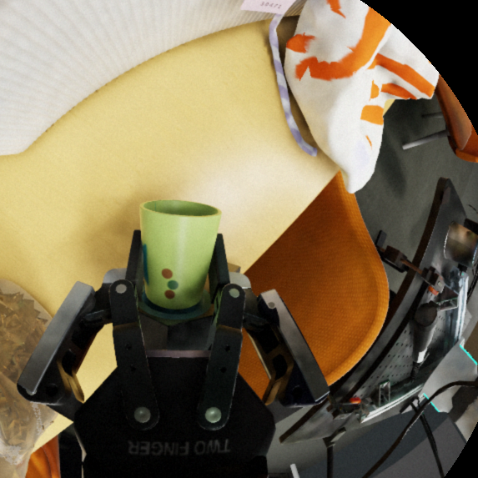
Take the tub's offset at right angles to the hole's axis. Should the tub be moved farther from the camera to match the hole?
Yes
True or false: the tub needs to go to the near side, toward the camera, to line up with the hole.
False
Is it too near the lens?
Yes
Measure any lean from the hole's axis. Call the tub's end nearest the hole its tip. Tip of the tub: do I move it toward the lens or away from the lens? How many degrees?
Toward the lens, 3°
